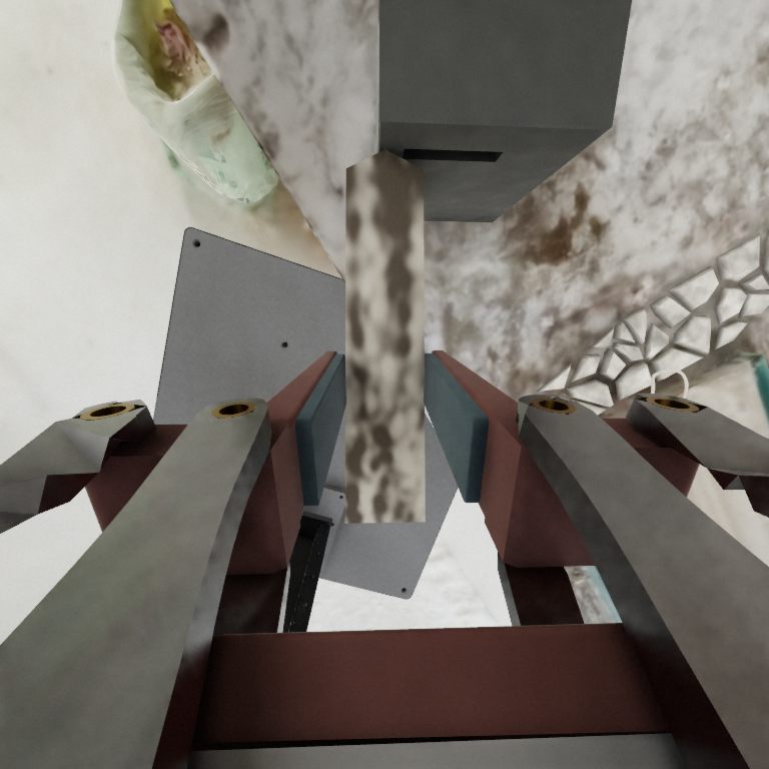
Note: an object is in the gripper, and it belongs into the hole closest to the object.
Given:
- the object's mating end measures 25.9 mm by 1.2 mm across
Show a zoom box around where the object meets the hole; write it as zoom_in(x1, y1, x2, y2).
zoom_in(120, 60, 530, 470)
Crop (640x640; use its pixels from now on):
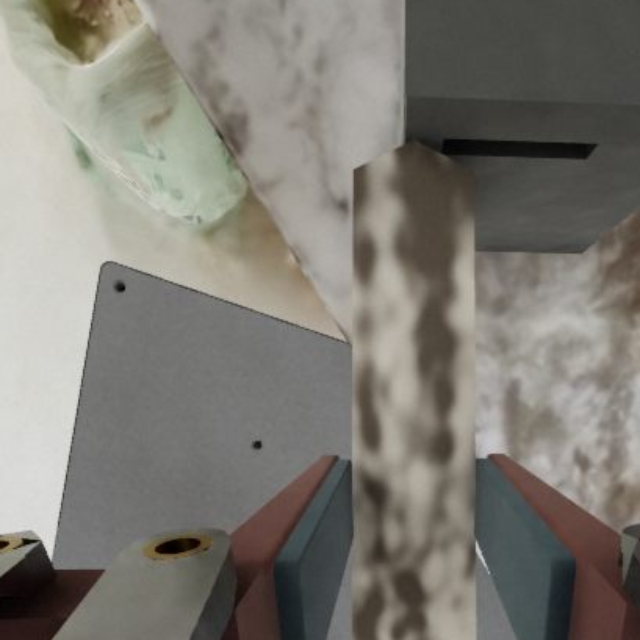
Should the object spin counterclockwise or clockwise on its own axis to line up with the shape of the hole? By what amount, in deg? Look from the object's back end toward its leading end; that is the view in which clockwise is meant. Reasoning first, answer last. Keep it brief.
Across its leading end, its midline runs from (395, 141) to (431, 141)
Matched to the hole, that would run from (395, 140) to (431, 141)
So it's rolled about 1° counterclockwise
So: clockwise, 1°
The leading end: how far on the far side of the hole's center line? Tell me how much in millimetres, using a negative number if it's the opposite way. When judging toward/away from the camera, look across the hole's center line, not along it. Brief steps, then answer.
Leading end at (413, 141), hole at (517, 149)
Gap along the axis ≈ 0.2 mm
Pushed straight in, it lands at (413, 140)
Its miss has a component of 13.3 px closer to the camera
Scale that way ≈ 2.77 px/mm
Offset = 13.3 / 2.77 = 4.8 mm
So: -4.8
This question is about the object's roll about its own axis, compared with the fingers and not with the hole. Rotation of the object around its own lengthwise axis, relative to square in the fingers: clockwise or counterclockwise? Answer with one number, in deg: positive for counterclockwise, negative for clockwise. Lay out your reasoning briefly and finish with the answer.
Across its leading end, its midline runs from (395, 141) to (431, 141)
Square in the fingers, that would run from (395, 141) to (431, 141)
So it's rolled about 0°
So: 0
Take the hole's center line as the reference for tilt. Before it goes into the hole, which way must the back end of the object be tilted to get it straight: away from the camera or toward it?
The back end must be tilted 5° toward the camera.
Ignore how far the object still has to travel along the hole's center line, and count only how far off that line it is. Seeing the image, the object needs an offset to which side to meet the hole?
The right
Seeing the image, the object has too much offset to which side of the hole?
The left
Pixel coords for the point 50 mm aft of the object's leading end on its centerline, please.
(413, 402)
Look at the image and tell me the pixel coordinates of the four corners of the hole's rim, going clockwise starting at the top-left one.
(443, 138), (598, 143), (586, 159), (440, 154)
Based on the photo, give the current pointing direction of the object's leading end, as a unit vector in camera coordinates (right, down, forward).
[0.00, -0.95, -0.30]
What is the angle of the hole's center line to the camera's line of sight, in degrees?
65°
